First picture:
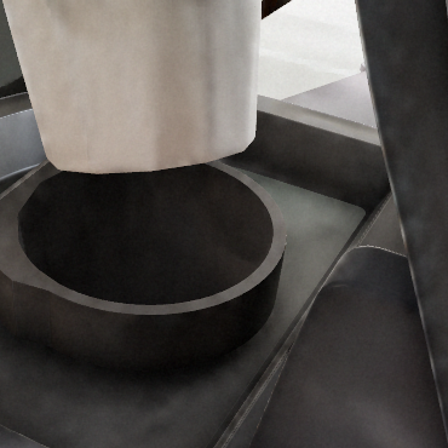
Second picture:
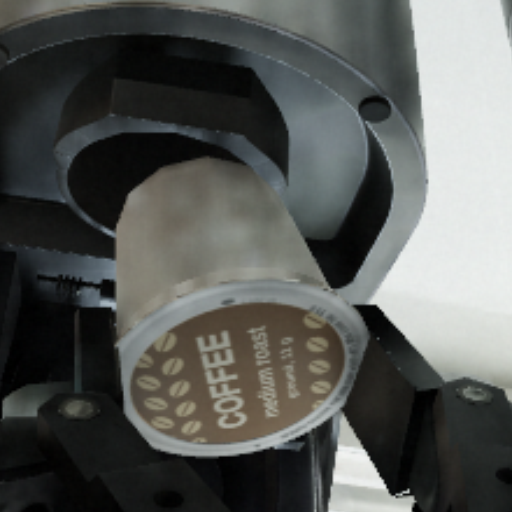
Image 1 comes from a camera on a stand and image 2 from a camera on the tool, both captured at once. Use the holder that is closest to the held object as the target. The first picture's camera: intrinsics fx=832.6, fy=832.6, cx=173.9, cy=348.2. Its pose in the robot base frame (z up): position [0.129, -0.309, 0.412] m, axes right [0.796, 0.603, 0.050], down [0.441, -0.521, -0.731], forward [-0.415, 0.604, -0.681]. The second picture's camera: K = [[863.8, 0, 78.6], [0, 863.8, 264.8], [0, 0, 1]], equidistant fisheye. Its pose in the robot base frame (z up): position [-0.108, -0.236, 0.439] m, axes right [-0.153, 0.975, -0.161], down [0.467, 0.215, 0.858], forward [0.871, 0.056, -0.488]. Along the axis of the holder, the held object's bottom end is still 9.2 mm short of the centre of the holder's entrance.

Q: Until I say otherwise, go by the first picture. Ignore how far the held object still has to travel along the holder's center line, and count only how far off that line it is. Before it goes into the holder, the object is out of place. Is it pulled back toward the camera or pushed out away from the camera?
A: Pushed out
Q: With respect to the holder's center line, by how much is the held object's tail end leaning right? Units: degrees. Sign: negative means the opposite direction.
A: -8.0
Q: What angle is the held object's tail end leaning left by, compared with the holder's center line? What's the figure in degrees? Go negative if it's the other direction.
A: 8.0
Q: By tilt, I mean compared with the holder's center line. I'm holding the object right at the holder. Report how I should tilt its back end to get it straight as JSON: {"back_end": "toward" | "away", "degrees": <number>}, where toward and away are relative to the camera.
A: {"back_end": "toward", "degrees": 19.8}
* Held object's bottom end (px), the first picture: (151, 152)
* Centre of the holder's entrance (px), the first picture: (146, 222)
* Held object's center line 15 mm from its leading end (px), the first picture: (142, 65)
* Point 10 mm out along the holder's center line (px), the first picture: (147, 174)
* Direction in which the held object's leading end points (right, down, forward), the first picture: [0.09, 0.91, 0.39]
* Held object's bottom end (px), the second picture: (199, 222)
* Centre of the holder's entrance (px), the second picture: (166, 192)
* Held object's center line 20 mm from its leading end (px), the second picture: (216, 286)
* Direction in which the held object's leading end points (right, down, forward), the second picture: [-0.07, -0.69, 0.72]
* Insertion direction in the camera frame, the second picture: [0.16, -0.86, 0.49]
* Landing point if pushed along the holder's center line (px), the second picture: (202, 188)
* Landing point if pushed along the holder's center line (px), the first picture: (149, 195)
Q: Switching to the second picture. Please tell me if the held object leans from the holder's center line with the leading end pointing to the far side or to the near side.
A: Far side
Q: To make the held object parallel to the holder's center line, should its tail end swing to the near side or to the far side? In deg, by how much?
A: 16.4° to the far side
